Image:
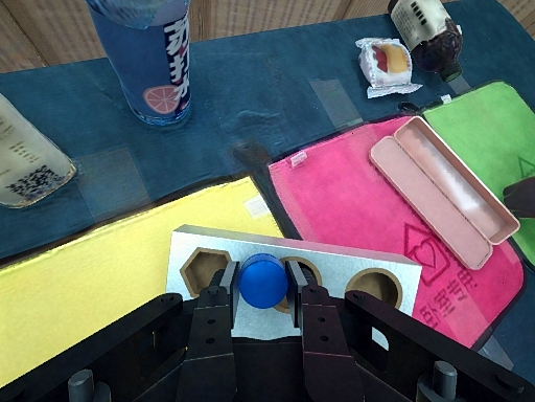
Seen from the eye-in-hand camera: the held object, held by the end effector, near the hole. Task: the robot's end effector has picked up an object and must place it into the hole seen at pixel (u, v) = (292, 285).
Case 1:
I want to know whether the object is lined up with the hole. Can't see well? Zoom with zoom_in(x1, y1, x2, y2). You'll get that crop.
zoom_in(140, 170, 330, 360)
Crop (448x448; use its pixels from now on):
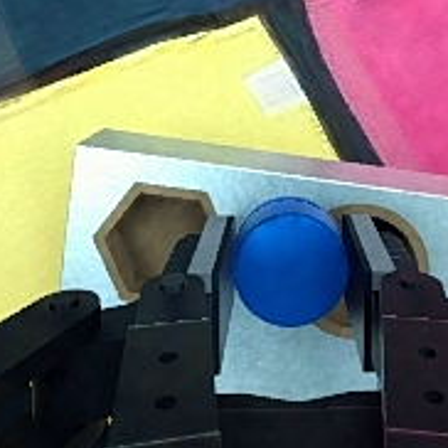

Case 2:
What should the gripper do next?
Swing the object's rear end 4.3° to the far side, pivoting on its leading end. Shift the object 19 mm right and 12 mm to the far side. Then push it straight in.

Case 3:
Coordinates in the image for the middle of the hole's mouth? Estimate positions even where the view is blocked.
(359, 272)

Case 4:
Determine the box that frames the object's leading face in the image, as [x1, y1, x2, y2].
[235, 195, 342, 302]

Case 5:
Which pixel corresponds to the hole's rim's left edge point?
(300, 281)

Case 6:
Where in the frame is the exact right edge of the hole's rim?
(418, 263)

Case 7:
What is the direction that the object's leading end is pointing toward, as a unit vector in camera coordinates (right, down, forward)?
[-0.03, -0.02, 1.00]

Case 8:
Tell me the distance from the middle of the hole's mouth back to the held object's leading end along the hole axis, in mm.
5

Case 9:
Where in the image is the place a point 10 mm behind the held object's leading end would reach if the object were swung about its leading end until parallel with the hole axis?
(289, 264)

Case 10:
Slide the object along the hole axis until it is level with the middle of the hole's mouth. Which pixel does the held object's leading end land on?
(289, 241)

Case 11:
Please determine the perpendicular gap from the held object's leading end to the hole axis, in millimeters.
22
